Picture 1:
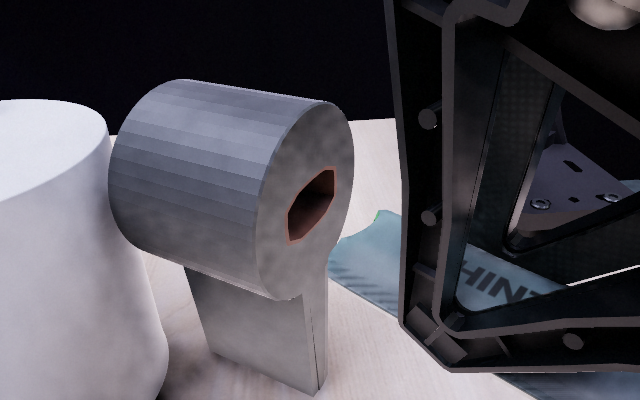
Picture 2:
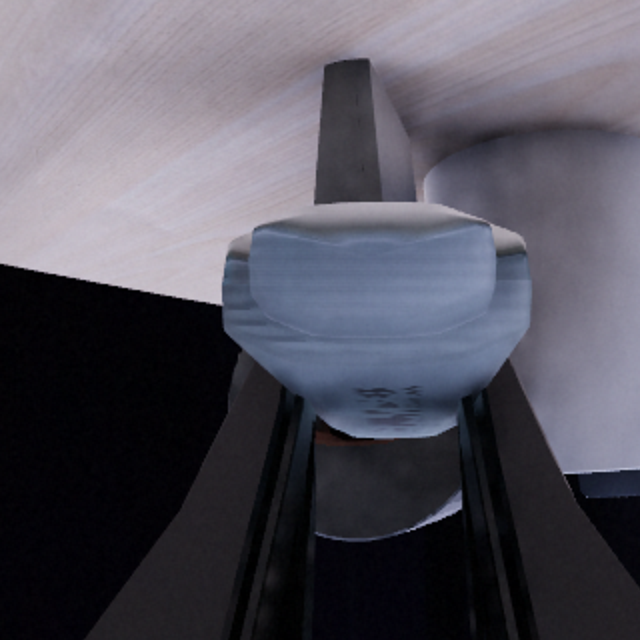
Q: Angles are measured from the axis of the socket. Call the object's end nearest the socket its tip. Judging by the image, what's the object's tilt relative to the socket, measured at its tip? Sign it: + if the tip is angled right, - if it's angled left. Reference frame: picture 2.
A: -12°
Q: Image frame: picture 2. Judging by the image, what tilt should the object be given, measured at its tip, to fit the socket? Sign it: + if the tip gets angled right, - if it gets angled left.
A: 12°
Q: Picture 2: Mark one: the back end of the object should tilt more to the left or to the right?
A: left
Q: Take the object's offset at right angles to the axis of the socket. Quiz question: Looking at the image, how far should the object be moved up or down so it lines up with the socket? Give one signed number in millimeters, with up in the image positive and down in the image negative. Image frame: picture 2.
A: +1.2 mm
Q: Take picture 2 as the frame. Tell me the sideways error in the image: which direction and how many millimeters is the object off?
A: Right, 13.4 mm
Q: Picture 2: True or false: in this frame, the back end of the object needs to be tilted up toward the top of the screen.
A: False
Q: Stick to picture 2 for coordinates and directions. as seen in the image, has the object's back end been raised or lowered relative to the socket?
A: it's been raised.
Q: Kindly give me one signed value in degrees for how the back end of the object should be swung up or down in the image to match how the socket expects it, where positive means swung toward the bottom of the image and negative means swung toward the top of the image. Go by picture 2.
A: +2°
